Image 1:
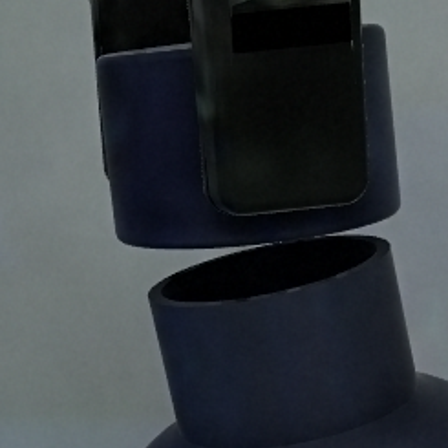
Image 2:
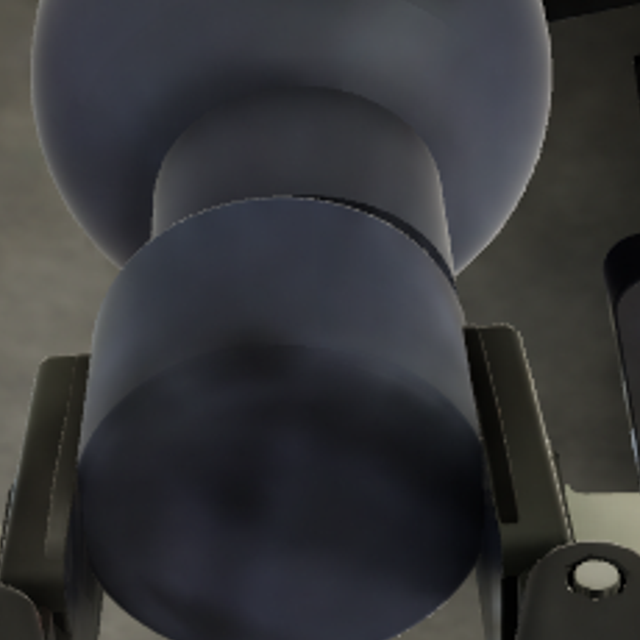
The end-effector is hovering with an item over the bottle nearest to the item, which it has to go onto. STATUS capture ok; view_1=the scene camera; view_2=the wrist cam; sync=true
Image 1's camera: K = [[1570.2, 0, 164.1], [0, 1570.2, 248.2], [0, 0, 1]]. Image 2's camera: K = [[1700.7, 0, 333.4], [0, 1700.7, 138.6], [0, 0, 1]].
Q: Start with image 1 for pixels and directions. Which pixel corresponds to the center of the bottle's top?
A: [268, 268]
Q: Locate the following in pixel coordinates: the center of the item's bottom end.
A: [258, 224]
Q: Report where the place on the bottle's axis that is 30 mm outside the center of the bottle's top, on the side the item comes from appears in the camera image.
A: [225, 69]
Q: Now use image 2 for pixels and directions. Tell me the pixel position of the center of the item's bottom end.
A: [280, 350]
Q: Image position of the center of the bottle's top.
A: [303, 317]
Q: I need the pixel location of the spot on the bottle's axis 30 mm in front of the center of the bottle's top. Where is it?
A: [312, 516]
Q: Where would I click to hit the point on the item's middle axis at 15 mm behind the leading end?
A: [282, 437]
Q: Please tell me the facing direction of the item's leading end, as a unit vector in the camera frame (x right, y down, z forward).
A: [-0.04, -0.50, 0.86]
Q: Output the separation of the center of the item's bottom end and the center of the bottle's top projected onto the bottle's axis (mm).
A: 6.2
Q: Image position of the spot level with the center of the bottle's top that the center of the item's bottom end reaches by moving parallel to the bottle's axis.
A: [279, 313]
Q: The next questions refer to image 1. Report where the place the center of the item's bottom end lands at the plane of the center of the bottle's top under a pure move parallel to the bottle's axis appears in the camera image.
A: [266, 264]
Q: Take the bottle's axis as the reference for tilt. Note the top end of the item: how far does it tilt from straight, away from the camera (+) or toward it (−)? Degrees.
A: 2°
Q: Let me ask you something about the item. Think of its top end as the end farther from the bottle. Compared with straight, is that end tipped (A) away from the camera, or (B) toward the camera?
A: A
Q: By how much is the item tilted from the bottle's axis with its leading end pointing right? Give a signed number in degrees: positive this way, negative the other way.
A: -6
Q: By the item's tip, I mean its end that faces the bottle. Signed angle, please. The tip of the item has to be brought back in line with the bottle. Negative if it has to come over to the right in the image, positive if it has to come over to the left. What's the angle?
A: -6°
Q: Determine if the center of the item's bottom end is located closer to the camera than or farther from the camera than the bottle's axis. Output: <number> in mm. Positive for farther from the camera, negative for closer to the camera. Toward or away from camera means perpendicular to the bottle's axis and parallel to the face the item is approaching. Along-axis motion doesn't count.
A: 2.9
